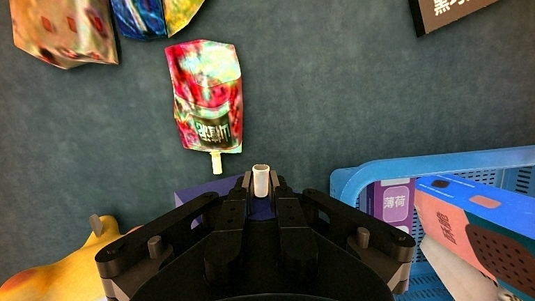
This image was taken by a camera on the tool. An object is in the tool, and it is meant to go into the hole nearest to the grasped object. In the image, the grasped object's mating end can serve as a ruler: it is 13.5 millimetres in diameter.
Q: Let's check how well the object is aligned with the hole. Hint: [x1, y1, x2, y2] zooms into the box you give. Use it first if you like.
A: [190, 130, 290, 230]
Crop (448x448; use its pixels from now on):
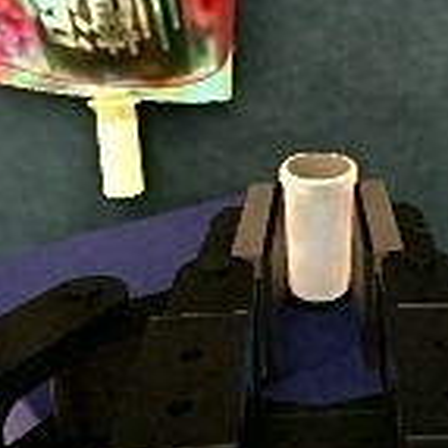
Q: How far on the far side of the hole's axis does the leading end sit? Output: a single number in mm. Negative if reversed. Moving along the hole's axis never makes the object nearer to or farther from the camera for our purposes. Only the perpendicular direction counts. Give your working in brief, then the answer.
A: Leading end at [319, 285], hole at [317, 295]
Gap along the axis ≈ 4.7 mm
Pushed straight in, it lands at [319, 306]
Its miss has a component of 11.5 px closer to the camera
Scale that way ≈ 2.14 px/mm
Offset = 11.5 / 2.14 = 5.4 mm
So: -5.4
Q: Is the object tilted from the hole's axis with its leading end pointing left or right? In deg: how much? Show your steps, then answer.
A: Leading end at [319, 285]
20 mm back along its center line: [318, 200]
If it were straight, that would be at [317, 194]
The difference has a component of 1.5 px right
At about 4.9 px/mm, that's 1.5 / 4.9 = 0.3 mm
Its back end leans asin(0.3 / 20) = 1° that way, so its leading end points left
So: 1 deg left
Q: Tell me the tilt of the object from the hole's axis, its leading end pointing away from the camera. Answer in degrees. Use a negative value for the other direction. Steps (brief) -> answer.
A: Leading end at [319, 285]
20 mm back along its center line: [318, 200]
If it were straight, that would be at [317, 194]
The difference has a component of 4.6 px closer to the camera
At about 1.59 px/mm, that's 4.6 / 1.59 = 2.9 mm
Its back end leans asin(2.9 / 20) = 8° that way, so its leading end points farther from the camera
So: 8
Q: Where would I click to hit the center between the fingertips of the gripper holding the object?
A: [317, 238]
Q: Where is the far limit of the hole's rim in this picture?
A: [316, 279]
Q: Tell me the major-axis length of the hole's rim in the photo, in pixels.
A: 70
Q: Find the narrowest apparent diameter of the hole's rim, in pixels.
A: 32
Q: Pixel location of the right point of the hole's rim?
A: [352, 293]
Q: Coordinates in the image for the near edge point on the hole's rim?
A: [317, 311]
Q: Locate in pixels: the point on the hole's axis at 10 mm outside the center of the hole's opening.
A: [316, 252]
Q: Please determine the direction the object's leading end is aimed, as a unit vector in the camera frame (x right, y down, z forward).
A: [-0.01, 0.95, 0.32]
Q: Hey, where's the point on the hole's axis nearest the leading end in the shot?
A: [316, 274]
